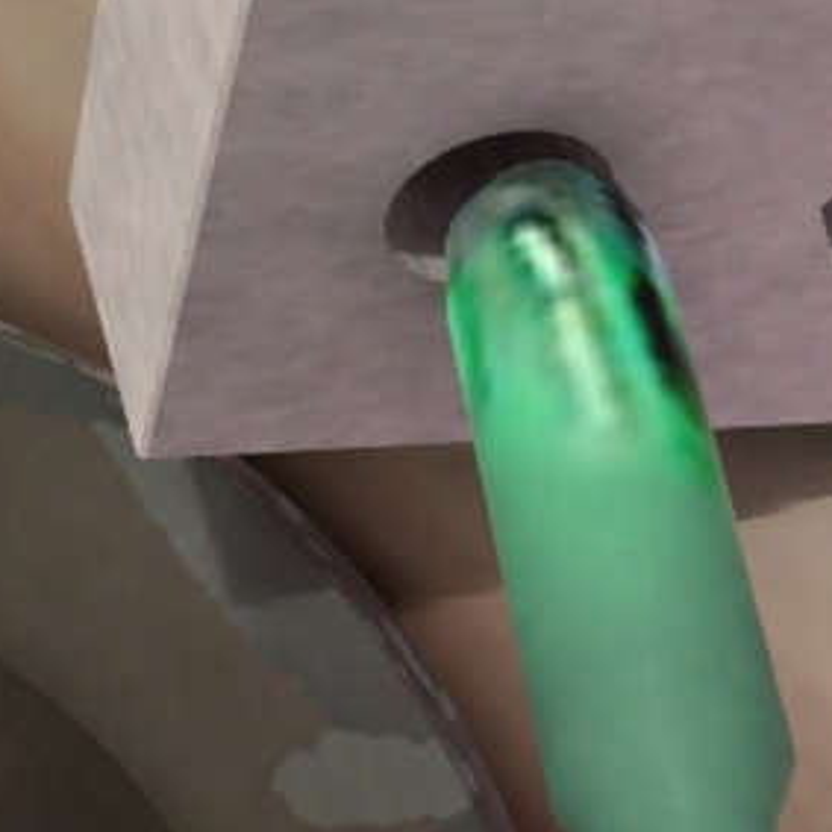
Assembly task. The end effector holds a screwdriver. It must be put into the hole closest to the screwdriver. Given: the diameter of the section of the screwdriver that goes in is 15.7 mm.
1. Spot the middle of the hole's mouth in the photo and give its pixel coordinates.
(500, 209)
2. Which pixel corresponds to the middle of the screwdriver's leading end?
(541, 215)
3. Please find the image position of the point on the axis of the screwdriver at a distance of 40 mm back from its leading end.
(655, 688)
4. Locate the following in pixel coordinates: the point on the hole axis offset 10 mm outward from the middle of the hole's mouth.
(538, 330)
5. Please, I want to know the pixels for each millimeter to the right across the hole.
14.0
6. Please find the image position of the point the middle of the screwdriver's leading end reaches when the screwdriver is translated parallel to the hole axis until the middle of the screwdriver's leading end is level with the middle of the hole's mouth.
(528, 175)
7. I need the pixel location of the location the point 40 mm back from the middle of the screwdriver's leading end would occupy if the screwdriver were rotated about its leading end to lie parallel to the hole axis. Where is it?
(703, 725)
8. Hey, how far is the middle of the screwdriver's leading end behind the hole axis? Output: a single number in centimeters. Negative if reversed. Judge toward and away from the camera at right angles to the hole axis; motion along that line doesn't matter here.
-0.3
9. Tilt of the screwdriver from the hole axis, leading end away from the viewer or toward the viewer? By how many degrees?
Away, 9°
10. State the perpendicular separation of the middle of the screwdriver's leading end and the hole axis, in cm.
0.4 cm
